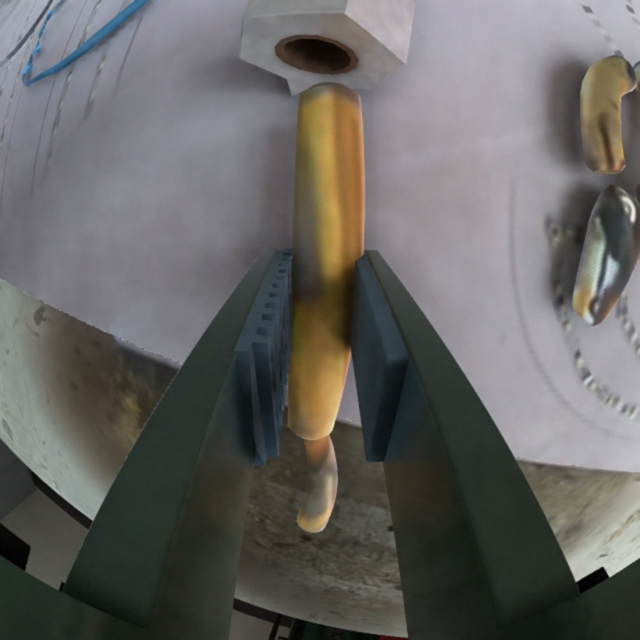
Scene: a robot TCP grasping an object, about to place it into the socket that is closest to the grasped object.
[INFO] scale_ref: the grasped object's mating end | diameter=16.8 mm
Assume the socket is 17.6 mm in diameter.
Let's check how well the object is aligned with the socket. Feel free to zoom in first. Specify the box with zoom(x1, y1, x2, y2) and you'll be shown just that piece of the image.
zoom(130, 0, 500, 370)
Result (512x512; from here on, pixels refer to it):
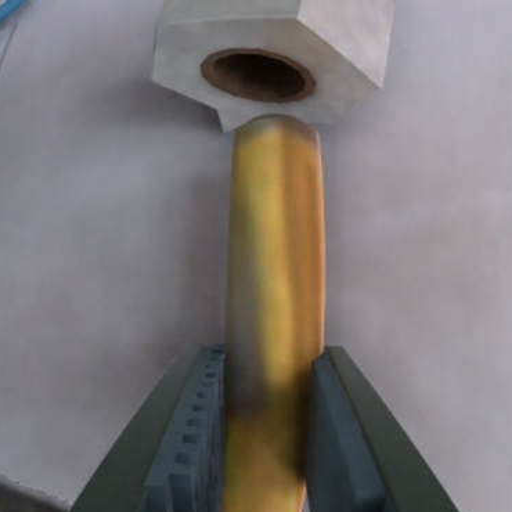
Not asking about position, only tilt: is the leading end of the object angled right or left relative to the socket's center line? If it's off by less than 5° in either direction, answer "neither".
Left
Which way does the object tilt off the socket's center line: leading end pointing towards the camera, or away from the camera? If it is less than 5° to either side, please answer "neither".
neither
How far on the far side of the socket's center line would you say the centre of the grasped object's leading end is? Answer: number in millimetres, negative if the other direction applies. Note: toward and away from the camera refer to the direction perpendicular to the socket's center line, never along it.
4
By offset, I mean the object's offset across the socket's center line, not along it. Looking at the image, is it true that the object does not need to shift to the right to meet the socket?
Yes
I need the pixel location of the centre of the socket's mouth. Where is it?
[257, 77]
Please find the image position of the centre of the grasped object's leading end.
[278, 124]
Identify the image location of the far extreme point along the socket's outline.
[254, 97]
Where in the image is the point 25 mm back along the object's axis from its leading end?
[271, 247]
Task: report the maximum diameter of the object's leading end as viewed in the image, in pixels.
72
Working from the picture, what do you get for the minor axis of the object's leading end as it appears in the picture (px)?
28
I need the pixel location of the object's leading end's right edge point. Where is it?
[314, 128]
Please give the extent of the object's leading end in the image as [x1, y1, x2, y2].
[242, 109, 313, 137]
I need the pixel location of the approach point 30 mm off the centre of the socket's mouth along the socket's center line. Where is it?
[225, 224]
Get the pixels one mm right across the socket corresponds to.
5.5
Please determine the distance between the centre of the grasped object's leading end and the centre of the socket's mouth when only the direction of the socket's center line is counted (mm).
7
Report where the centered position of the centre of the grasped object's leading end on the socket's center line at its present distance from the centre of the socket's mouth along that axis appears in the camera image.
[249, 110]
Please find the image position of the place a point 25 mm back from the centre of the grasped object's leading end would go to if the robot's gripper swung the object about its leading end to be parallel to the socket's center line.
[253, 245]
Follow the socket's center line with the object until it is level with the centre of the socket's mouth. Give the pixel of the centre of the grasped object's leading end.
[285, 93]
